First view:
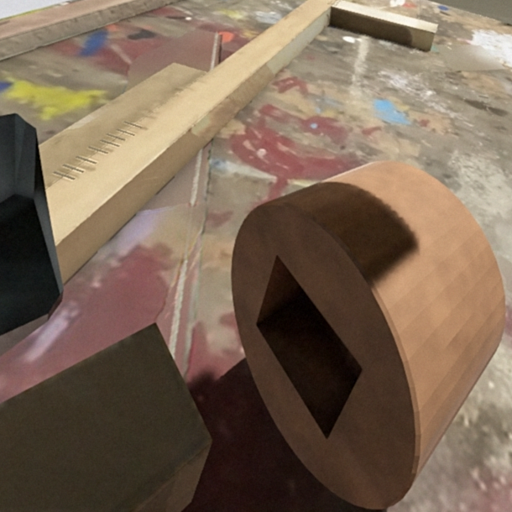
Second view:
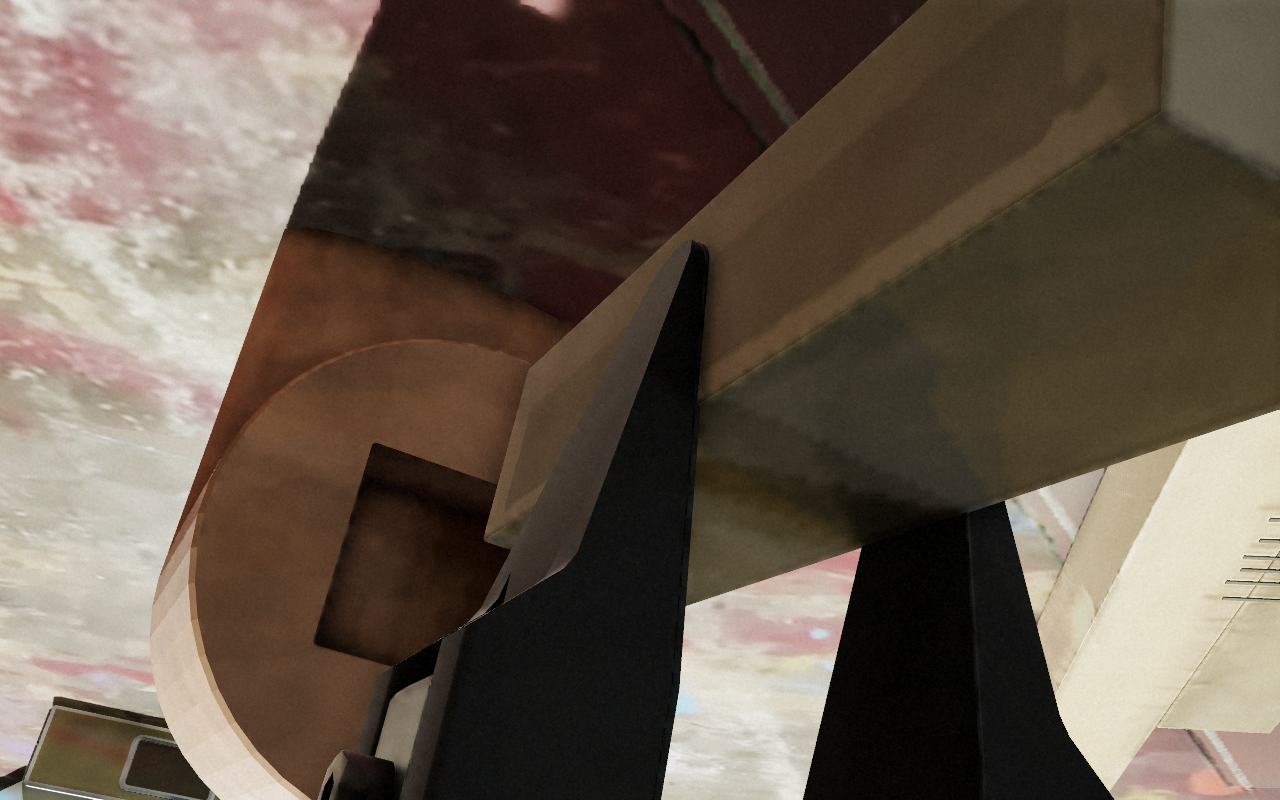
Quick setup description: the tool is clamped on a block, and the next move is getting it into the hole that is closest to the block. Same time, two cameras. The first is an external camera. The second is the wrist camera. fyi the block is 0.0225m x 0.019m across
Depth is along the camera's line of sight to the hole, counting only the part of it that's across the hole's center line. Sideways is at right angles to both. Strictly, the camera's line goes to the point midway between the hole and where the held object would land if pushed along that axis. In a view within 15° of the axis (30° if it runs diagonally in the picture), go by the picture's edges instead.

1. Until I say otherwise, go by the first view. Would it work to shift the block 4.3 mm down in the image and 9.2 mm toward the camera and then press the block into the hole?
Not yet. Tilt the block's tail end 3° away from the camera, pivoting on its leading end. Then make that move, and slide it straight in.
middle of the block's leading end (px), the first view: (173, 407)
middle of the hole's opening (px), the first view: (300, 343)
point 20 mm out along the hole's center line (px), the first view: (200, 421)
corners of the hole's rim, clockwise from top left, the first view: (276, 253), (362, 369), (327, 440), (255, 324)
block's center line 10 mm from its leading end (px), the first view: (105, 456)
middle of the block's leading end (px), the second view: (606, 488)
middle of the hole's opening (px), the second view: (459, 575)
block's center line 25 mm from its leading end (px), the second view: (721, 420)
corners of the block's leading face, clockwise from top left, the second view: (528, 368), (717, 440), (684, 608), (481, 541)
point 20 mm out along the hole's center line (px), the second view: (525, 533)
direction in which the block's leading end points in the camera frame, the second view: [-0.42, 0.29, 0.86]
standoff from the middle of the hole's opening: 20.8 mm
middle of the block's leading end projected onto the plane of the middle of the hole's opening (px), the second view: (530, 535)
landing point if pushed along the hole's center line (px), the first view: (274, 335)
